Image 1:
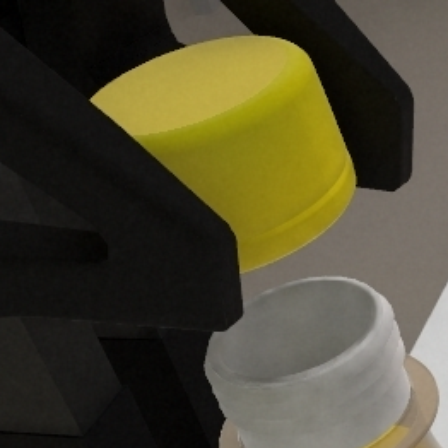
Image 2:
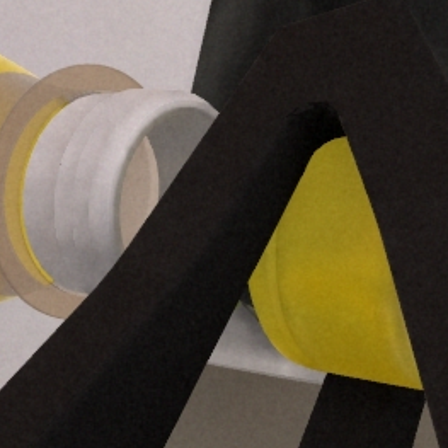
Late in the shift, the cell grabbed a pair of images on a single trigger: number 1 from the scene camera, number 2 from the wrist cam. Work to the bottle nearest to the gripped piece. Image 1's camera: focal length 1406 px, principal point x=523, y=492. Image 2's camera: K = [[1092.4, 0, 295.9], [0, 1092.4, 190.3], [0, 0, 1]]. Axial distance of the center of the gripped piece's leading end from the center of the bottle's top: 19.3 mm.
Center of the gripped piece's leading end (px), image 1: x=239, y=216
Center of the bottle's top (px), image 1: x=294, y=328
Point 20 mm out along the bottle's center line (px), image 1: x=245, y=201
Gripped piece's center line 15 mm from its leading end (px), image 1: x=195, y=107
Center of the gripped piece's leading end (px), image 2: x=331, y=226
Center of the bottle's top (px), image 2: x=184, y=204
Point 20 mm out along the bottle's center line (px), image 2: x=324, y=222
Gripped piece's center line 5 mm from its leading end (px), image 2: x=369, y=232
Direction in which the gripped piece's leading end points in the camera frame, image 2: [-0.80, -0.11, 0.59]
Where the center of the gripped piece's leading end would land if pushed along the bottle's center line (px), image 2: x=197, y=209
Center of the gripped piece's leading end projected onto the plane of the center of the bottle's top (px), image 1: x=287, y=339

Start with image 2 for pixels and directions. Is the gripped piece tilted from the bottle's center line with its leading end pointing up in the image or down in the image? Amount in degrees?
Up, 1°

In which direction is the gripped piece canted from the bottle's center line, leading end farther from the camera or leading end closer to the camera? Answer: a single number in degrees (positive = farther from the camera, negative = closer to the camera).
1

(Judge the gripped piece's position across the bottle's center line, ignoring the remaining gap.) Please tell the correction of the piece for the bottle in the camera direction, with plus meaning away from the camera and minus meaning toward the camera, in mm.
-2.5 mm

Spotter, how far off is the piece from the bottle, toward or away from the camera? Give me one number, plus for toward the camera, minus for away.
-2.5 mm

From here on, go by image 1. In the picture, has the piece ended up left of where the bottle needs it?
Yes

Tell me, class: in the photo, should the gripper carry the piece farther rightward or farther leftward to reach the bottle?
It should carry it farther rightward.

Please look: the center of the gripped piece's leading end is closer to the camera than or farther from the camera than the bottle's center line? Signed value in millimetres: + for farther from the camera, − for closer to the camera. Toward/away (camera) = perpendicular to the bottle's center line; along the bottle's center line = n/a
-2.1

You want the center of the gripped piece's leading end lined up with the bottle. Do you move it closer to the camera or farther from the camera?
Farther
